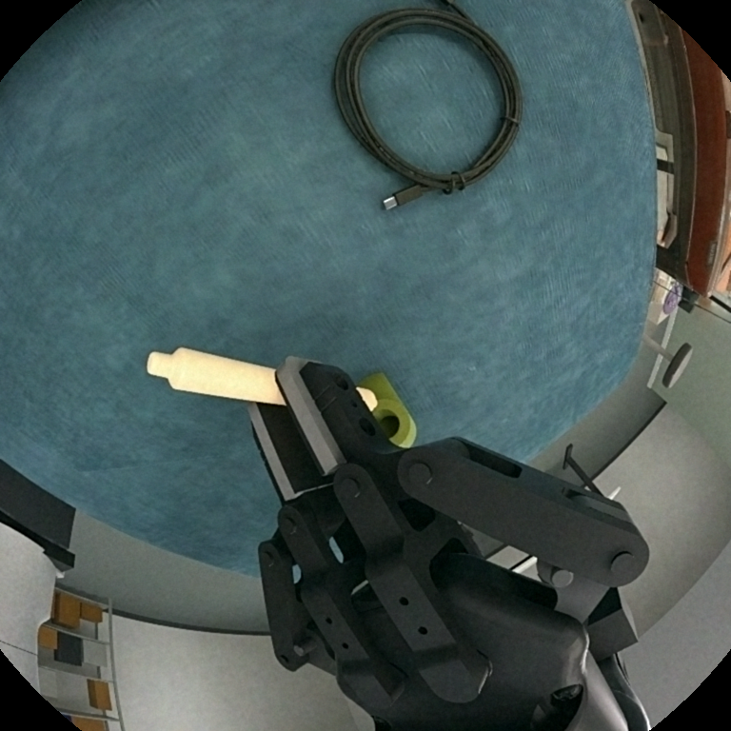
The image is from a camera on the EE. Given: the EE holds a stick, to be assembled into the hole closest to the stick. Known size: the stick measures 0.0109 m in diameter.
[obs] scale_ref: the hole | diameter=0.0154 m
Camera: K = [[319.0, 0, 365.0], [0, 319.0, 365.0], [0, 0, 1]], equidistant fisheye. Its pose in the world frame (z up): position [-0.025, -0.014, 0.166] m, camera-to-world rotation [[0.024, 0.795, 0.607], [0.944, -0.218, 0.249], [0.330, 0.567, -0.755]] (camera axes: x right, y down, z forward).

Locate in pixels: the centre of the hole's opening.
x=384, y=424
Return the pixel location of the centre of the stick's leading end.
x=373, y=403
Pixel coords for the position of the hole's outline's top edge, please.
x=384, y=409
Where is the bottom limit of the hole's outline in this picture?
x=384, y=439
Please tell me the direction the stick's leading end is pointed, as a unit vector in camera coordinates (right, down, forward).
[0.58, 0.18, 0.79]
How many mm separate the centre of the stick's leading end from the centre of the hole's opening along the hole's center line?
Unclear from nearly end-on: roughly 9 to 26 mm. A look from the side would help.
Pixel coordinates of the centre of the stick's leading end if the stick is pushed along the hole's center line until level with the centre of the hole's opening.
x=380, y=409
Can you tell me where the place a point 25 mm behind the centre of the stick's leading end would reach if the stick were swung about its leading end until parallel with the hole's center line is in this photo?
x=360, y=390
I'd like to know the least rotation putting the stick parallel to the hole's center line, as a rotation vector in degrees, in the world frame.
[-12, 3, -19]
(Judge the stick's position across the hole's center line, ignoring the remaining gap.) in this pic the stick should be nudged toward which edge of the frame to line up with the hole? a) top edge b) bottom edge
b
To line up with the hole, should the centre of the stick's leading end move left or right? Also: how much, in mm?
1.8 mm right
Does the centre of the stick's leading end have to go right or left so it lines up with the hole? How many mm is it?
1.8 mm right
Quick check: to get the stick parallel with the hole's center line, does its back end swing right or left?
Right
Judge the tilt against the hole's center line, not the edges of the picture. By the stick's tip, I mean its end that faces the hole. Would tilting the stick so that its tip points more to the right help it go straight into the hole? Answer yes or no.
no
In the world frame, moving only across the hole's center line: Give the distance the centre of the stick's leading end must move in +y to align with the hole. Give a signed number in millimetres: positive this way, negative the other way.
-0.6
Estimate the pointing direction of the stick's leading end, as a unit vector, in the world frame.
[0.64, 0.71, -0.30]
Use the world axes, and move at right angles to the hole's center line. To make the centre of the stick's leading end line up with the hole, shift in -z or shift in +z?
+z
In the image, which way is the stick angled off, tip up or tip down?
Tip up
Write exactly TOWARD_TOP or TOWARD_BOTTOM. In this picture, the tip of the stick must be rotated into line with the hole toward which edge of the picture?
TOWARD_BOTTOM
